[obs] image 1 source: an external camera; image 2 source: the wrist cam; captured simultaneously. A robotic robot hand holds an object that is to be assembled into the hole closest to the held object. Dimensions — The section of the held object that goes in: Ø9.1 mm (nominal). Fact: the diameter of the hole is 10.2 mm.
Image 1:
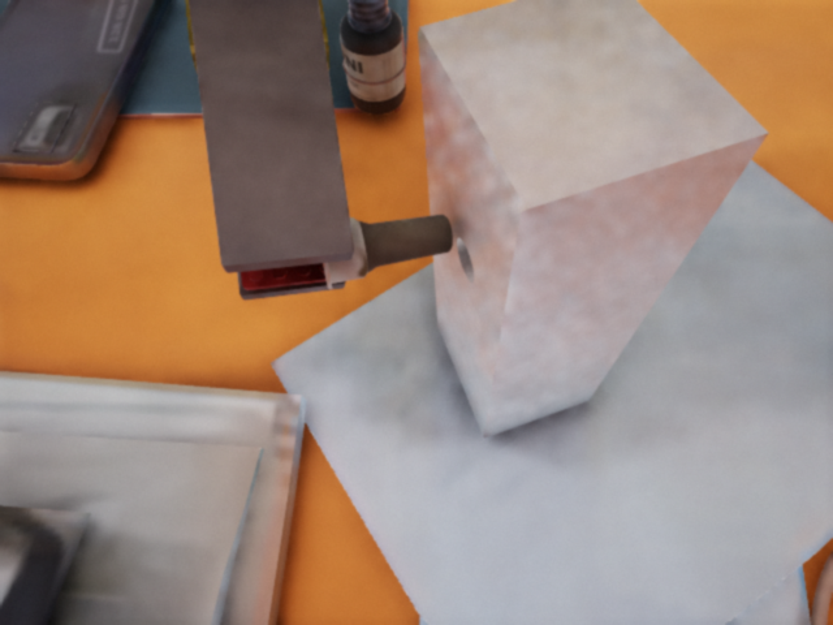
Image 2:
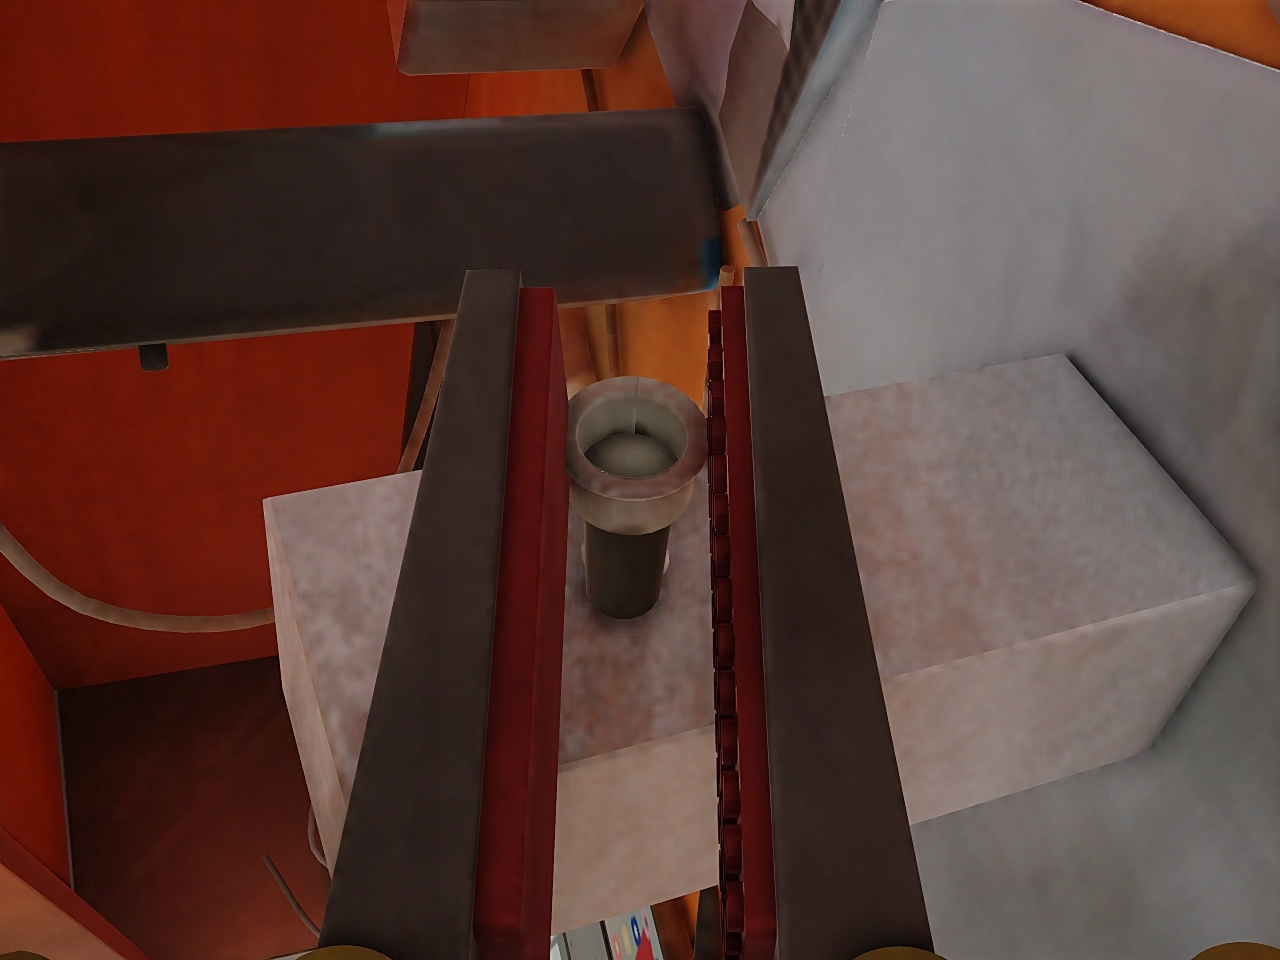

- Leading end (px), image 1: (448, 233)
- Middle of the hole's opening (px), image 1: (465, 260)
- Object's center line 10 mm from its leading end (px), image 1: (403, 240)
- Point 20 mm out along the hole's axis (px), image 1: (377, 288)
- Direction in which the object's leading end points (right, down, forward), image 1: [0.97, -0.19, 0.16]
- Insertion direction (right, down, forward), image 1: [0.95, -0.31, 0.10]
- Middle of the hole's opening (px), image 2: (625, 554)
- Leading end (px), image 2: (622, 590)
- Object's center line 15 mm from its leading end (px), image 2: (627, 510)
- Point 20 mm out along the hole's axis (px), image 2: (647, 429)
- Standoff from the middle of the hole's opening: 2 mm
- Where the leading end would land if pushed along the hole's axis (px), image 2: (621, 599)
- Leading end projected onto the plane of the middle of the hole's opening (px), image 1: (455, 230)
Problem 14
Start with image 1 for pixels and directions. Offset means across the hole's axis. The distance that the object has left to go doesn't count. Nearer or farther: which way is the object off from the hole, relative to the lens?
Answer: Farther
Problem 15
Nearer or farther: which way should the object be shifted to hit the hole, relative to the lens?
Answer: Nearer
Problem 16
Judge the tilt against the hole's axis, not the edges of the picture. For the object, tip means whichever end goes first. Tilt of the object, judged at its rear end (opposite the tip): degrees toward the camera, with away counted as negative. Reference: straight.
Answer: 3°
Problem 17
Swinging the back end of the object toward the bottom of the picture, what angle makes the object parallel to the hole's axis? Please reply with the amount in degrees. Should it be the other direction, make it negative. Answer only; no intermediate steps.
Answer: +8
